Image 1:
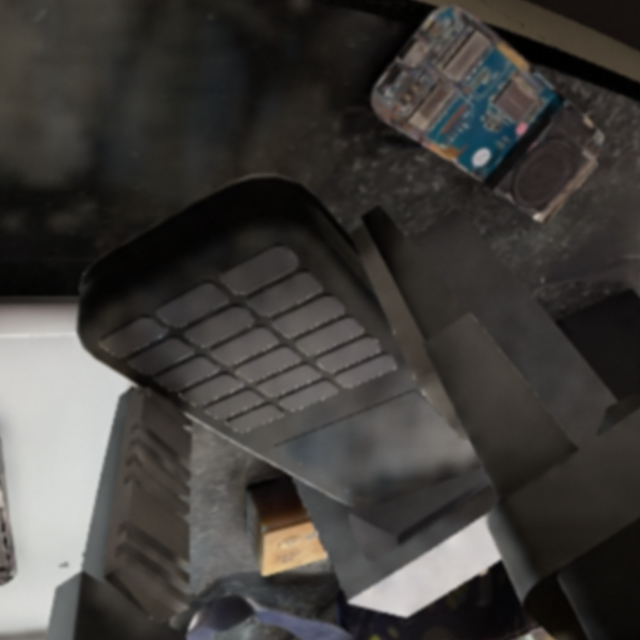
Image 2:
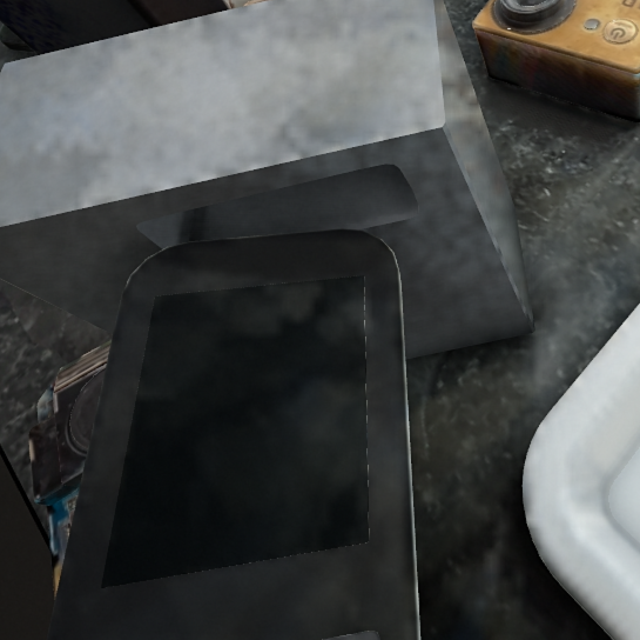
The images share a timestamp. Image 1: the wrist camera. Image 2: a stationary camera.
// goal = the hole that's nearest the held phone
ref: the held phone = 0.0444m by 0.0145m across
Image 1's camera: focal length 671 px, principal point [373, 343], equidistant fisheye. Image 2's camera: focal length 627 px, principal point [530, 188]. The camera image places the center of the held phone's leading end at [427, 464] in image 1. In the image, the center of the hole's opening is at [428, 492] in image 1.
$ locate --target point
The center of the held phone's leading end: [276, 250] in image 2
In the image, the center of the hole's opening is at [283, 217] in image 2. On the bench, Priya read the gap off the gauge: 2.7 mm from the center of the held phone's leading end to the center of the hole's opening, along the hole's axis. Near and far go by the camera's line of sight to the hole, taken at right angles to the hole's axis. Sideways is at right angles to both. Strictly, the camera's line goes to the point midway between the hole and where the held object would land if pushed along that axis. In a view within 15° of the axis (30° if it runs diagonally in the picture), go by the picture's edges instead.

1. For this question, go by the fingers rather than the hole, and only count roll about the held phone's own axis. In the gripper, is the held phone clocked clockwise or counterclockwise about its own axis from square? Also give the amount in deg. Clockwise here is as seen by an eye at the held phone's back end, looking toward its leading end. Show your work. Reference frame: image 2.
Across its leading end, its midline runs from [172, 259] to [373, 242]
Square in the fingers, that would run from [183, 269] to [368, 231]
So it's rolled about 14° clockwise
Answer: clockwise, 14°
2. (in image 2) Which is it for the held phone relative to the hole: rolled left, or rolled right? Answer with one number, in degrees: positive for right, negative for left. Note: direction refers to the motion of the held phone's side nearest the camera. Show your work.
Across its leading end, its midline runs from [172, 259] to [373, 242]
Matched to the hole, that would run from [185, 271] to [367, 229]
So it's rolled about 16° right
Answer: +16
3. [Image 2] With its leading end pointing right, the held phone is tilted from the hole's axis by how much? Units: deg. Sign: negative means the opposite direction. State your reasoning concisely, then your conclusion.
Leading end at [276, 250]
50 mm back along its center line: [252, 566]
If it were straight, that would be at [247, 567]
The difference has a component of 5.3 px right
At about 8.03 px/mm, that's 5.3 / 8.03 = 0.7 mm
Its back end leans asin(0.7 / 50) = 1° that way, so its leading end points left
Answer: -1
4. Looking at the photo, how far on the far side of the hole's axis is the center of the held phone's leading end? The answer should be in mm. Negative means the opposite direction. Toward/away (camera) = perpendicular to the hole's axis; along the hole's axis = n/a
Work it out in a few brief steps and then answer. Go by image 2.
Image 2: leading end at [276, 250], hole at [283, 217]
Image 1: leading end at [427, 464], hole at [428, 492]
Let g be the gap along the axis, d the offset away from image 2's camera, and s the offset to the right in image 2
s ≈ -0.7 mm
In image 2 it looks 6.1 mm out along the axis: 0.84 g + 0.55 d = 6.1
In image 1 it looks -6.0 mm across the axis (down is positive): -0.79 d + 0.62 s = -6.0
Solving: g = 2.6 mm, d = 7.0 mm
Answer: +7.0
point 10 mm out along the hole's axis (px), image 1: [414, 482]
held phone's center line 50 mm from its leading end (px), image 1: [336, 392]
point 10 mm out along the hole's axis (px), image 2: [278, 267]
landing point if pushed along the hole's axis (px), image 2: [277, 238]
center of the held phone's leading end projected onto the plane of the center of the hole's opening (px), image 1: [431, 467]
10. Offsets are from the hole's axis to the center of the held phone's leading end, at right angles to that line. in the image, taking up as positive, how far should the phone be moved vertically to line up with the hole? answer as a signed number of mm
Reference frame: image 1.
-7.0 mm
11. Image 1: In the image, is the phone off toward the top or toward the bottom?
Top
